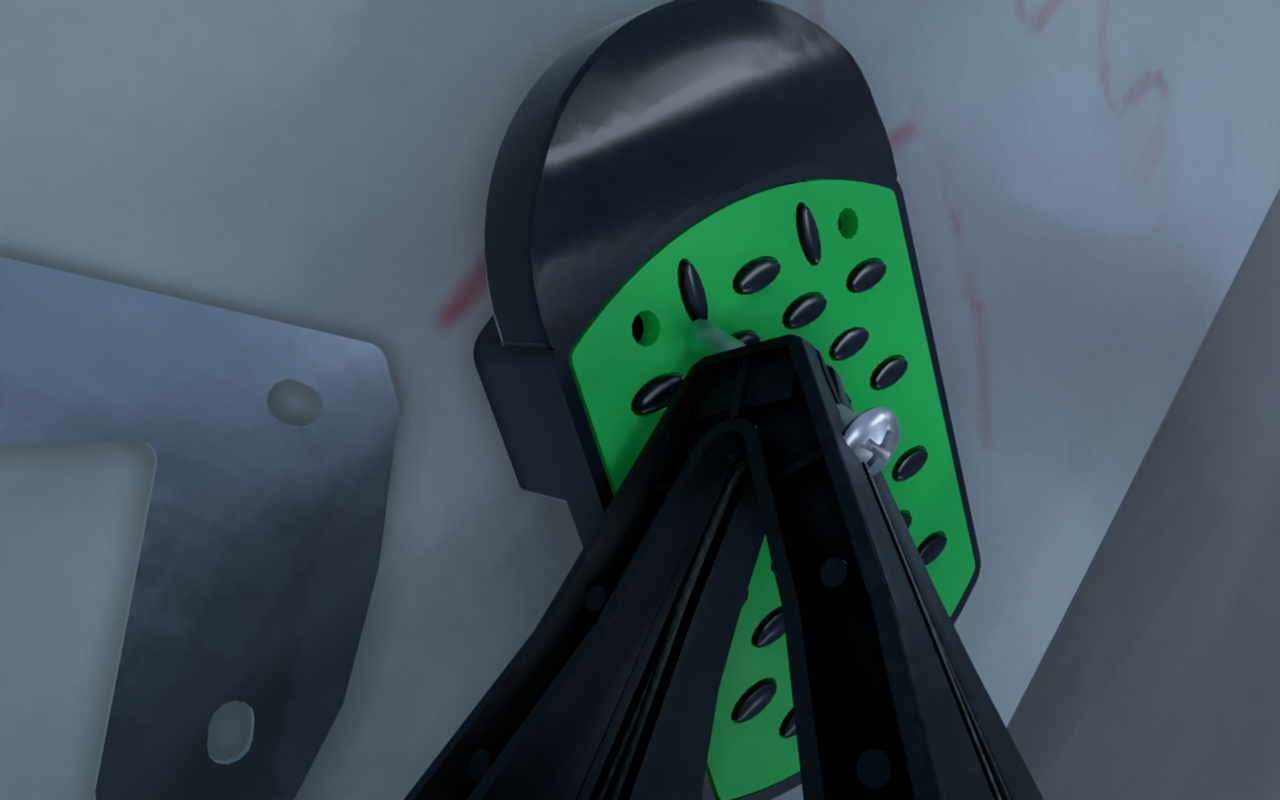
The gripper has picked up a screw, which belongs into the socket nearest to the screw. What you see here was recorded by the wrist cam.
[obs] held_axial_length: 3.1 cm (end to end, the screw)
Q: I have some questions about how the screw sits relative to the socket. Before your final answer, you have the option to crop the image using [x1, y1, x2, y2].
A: [590, 230, 760, 400]
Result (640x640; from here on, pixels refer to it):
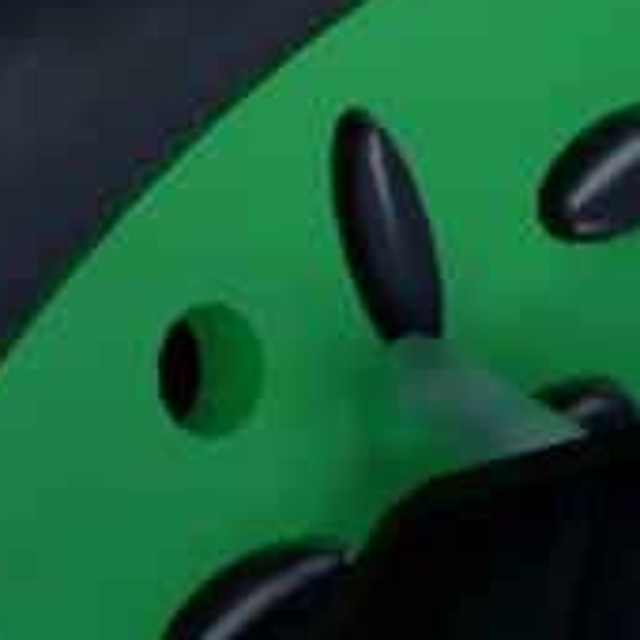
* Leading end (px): [403, 390]
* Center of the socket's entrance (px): [211, 372]
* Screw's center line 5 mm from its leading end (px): [495, 449]
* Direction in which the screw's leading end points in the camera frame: [-0.53, -0.42, 0.74]
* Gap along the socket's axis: 3 mm
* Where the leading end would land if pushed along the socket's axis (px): [349, 389]
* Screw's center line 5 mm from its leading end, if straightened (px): [510, 393]
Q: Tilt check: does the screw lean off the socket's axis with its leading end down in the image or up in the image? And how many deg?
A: Up, 20°
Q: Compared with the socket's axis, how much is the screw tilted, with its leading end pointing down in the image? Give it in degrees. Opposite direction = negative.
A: -20
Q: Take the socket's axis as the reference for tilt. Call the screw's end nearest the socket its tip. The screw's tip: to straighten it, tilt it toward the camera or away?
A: Toward, by 3°.
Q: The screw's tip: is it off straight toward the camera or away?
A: Away, by 3°.
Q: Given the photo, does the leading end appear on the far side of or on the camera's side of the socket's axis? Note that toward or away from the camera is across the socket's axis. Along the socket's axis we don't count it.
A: Far side
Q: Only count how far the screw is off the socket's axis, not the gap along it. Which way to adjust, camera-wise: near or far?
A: Near.
